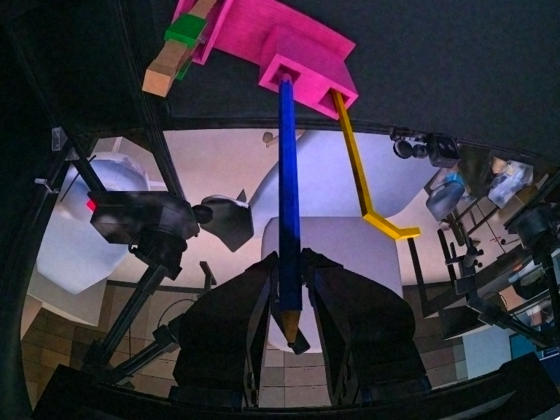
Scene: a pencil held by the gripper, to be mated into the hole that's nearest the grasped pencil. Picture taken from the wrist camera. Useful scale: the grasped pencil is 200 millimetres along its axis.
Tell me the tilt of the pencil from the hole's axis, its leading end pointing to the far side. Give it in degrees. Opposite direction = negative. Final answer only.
-5.1
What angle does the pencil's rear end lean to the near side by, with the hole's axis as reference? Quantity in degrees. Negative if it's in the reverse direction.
-5.1
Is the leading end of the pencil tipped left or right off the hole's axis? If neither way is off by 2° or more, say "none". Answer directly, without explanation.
none
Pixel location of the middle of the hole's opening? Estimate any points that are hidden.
[284, 77]
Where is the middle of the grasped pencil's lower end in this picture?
[285, 77]
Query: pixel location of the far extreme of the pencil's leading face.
[285, 82]
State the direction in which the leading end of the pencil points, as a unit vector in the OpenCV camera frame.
[0.00, -0.88, 0.48]
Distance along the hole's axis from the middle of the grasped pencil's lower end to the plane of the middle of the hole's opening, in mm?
1.2 mm
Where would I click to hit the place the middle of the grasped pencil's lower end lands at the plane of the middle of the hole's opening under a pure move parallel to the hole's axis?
[285, 77]
